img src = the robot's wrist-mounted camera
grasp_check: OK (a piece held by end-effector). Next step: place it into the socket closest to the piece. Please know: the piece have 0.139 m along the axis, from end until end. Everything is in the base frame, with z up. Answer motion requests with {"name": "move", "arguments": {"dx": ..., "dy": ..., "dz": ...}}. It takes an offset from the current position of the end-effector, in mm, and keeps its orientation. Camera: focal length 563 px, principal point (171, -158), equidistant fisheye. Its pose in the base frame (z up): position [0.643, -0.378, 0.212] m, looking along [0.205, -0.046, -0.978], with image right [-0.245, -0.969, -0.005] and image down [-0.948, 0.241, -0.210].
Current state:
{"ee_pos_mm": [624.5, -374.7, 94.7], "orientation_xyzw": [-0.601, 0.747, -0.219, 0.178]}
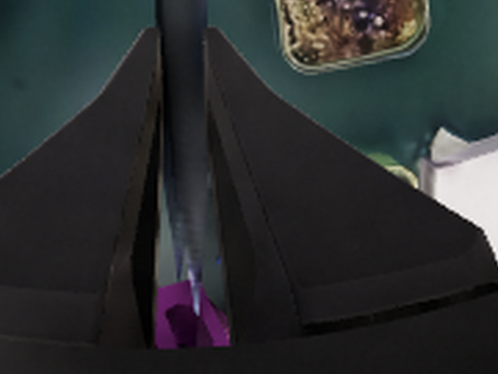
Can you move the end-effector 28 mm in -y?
{"name": "move", "arguments": {"dx": 0.0, "dy": -28.0, "dz": 0.0}}
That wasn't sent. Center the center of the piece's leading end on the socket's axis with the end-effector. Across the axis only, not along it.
{"name": "move", "arguments": {"dx": -4.8, "dy": 1.0, "dz": 8.6}}
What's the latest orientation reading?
[-0.601, 0.747, -0.219, 0.178]
